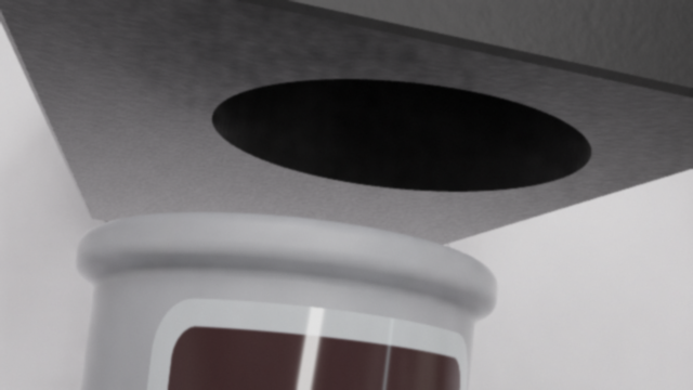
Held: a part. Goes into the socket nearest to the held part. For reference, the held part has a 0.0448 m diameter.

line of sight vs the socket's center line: 74.3°
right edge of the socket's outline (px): (582, 168)
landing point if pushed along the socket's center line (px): (309, 121)
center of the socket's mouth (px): (397, 147)
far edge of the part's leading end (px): (298, 292)

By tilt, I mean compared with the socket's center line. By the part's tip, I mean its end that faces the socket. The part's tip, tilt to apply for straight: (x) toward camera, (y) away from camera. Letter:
x

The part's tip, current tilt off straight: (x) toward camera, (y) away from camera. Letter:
y
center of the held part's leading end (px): (291, 262)
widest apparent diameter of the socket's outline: 381 px
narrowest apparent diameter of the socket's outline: 107 px
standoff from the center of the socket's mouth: 16.2 mm

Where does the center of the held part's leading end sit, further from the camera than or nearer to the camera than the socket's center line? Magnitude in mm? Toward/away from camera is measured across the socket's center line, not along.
nearer, 6.5 mm

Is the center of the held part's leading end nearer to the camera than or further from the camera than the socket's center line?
nearer

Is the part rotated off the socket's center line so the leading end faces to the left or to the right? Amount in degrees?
left, 1.1°
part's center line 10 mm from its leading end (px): (281, 355)
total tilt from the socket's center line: 4.0°
